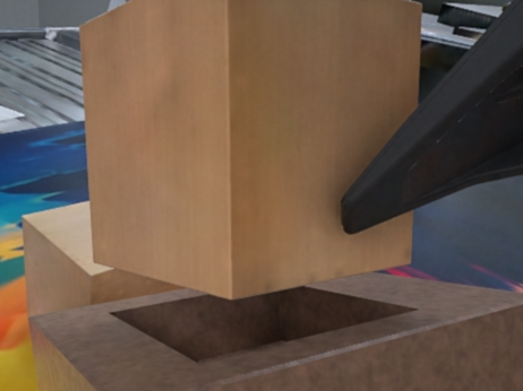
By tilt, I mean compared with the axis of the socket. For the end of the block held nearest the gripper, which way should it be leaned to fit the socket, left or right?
left
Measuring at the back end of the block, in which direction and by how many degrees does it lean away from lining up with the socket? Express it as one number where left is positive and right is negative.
-4.1°
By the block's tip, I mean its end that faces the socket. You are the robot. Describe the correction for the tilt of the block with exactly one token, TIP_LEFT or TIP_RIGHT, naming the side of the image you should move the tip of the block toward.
TIP_RIGHT
